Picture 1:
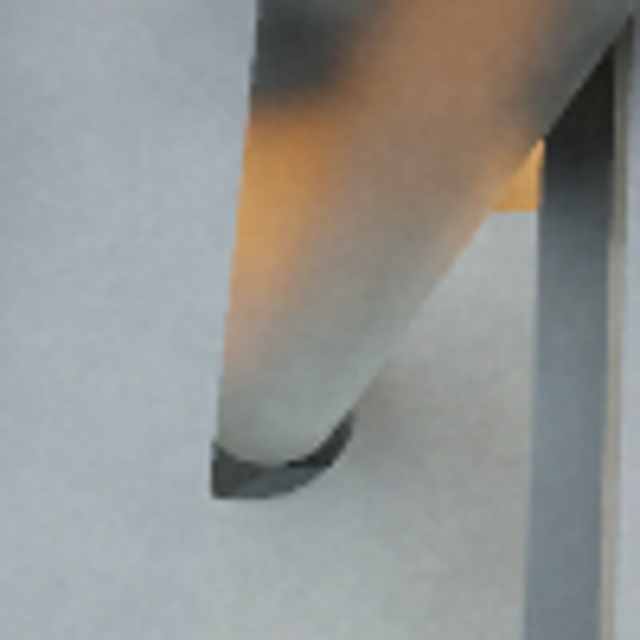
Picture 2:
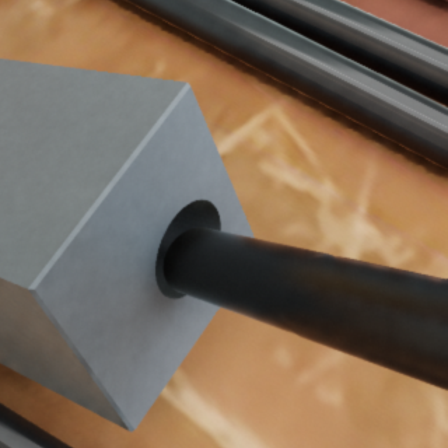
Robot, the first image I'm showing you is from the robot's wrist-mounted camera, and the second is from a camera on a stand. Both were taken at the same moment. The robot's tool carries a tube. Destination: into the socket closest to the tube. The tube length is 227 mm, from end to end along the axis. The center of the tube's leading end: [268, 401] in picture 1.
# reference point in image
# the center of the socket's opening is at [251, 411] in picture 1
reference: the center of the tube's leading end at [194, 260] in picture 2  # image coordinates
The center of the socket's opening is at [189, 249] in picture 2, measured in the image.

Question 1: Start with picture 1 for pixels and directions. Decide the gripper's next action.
Swing the tube's rear end 3 degrees to the left and 24 degrees further from the camera, pivoting on its leading end. Then slide it straight in.

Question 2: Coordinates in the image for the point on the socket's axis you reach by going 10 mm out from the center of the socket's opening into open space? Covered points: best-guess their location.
[230, 355]

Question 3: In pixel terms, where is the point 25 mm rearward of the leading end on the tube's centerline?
[278, 374]

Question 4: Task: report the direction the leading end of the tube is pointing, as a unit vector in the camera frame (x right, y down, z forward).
[0.04, -0.07, 1.00]

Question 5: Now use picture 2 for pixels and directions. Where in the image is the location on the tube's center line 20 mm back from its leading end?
[276, 284]

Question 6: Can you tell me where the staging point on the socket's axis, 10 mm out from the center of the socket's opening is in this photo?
[244, 266]

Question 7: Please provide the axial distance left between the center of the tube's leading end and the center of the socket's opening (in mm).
2.2

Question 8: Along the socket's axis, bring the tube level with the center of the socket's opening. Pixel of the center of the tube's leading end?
[182, 256]

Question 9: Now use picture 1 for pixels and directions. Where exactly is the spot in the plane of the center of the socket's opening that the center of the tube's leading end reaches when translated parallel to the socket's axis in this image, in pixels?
[272, 413]

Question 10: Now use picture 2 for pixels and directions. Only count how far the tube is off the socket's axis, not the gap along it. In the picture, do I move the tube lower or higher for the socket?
Move it higher in the picture.

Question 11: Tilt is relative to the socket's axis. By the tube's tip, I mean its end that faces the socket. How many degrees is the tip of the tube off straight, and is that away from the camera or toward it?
25°, away from the camera

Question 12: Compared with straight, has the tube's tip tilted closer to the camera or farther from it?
Farther from the camera.
